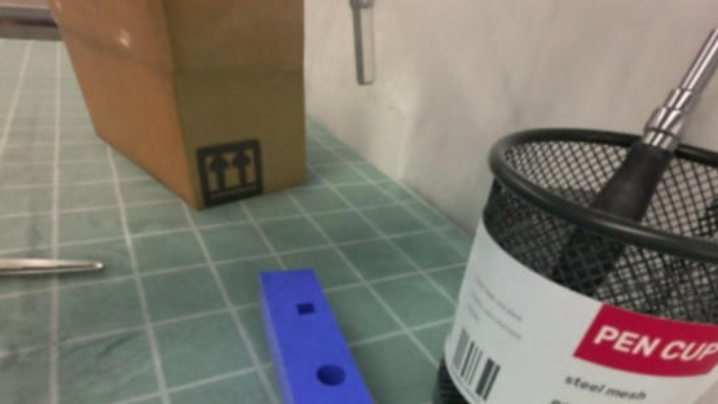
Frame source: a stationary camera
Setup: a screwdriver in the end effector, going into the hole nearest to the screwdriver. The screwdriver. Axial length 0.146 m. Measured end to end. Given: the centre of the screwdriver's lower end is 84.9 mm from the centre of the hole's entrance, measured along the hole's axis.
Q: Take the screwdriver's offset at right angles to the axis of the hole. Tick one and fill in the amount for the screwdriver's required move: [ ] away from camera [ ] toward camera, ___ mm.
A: Toward camera, 4 mm
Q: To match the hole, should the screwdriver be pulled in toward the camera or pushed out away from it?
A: Pulled in
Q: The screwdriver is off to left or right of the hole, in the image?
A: Right
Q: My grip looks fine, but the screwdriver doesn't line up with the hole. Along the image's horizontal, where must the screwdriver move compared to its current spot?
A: To the left of it.
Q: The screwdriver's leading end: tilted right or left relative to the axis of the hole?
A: Right
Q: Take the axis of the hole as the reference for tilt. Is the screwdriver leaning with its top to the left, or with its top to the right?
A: Top to the left
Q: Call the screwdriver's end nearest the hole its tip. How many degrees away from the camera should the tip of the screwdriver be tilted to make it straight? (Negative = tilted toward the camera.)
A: 6°
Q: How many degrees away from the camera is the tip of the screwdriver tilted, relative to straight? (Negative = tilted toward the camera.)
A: -6°
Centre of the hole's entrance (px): [331, 374]
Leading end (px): [366, 84]
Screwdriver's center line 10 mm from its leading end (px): [363, 24]
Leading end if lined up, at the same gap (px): [351, 86]
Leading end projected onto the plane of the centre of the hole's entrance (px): [340, 368]
